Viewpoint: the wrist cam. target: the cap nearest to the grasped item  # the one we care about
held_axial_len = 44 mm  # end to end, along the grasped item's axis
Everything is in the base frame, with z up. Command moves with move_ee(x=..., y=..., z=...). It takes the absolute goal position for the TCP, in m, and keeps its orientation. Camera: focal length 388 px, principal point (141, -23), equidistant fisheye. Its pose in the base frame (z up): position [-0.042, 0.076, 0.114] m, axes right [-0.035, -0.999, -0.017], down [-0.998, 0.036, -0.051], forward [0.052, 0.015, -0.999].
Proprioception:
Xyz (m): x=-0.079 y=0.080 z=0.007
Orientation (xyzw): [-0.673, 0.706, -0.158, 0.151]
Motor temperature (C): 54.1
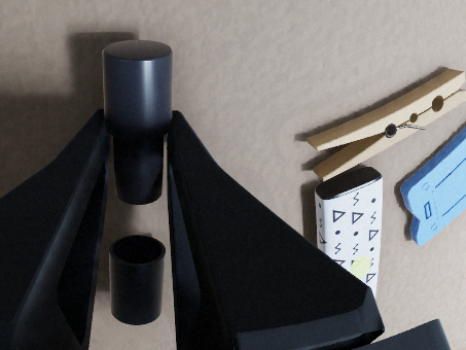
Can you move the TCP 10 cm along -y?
move_ee(x=-0.079, y=-0.020, z=0.007)
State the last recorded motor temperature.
54.1 C
